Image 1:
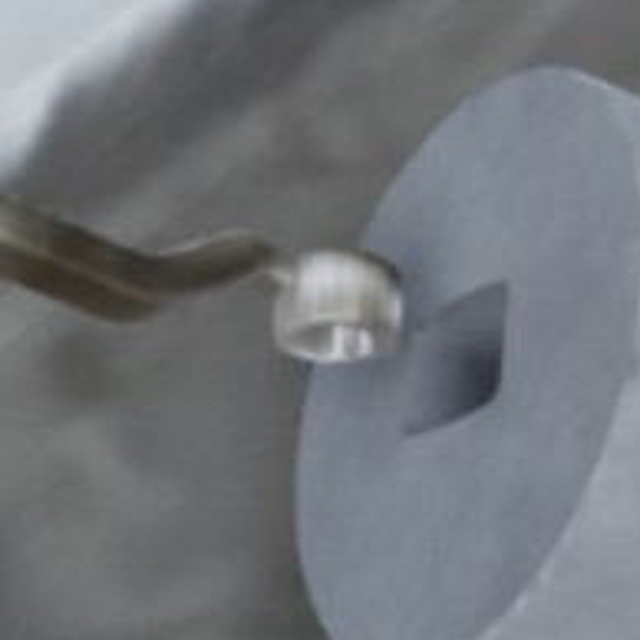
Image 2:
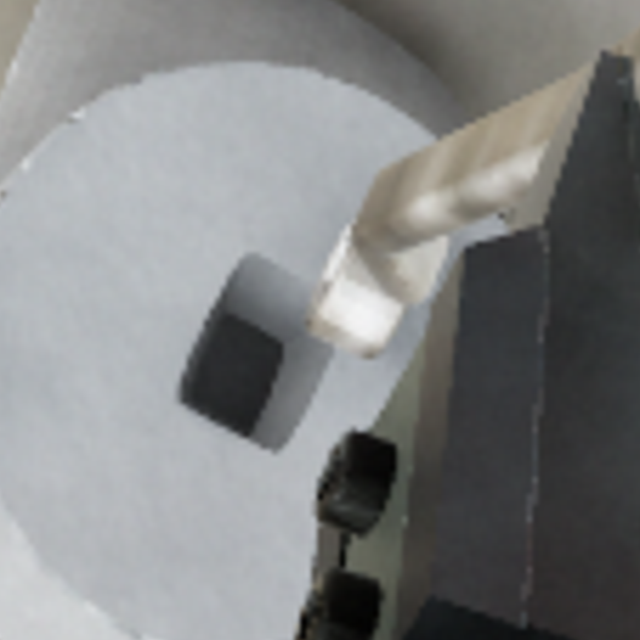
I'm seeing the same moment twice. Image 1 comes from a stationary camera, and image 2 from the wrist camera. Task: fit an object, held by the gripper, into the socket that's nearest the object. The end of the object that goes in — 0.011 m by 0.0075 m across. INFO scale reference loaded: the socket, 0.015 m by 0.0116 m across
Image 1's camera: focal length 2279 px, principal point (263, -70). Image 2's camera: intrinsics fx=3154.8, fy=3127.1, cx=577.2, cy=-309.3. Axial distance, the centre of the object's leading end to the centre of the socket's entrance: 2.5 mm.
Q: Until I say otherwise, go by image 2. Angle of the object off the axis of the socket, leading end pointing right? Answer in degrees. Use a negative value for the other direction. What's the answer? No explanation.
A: 2
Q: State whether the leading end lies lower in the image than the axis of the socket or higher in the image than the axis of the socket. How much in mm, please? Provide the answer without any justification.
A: higher, 4.8 mm
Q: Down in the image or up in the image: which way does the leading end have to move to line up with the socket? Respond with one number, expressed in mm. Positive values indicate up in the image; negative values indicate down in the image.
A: -4.8
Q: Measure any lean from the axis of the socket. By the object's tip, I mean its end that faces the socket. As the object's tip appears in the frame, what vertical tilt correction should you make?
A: Tip tilted down
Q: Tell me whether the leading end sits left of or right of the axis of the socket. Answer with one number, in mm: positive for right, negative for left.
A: 6.9
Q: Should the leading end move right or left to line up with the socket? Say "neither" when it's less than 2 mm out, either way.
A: left
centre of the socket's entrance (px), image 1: (453, 359)
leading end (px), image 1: (390, 325)
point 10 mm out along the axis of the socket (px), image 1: (353, 323)
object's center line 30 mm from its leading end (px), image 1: (100, 203)
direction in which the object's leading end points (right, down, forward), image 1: [0.82, 0.41, 0.41]
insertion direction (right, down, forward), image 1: [0.86, 0.37, 0.35]
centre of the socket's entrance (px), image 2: (263, 351)
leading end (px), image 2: (349, 297)
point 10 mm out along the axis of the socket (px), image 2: (298, 328)
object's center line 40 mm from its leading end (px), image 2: (504, 229)
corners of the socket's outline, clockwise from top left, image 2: (242, 245), (355, 307), (284, 460), (167, 397)
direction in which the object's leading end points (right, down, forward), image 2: [-0.36, 0.30, 0.88]
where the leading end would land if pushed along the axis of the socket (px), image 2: (340, 303)
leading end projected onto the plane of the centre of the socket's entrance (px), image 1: (413, 334)
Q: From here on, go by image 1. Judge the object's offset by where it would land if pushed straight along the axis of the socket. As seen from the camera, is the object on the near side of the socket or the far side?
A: far
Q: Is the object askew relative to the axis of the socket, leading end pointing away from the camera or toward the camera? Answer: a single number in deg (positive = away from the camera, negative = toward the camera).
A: 4
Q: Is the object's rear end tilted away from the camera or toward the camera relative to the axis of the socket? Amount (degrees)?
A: toward, 4°
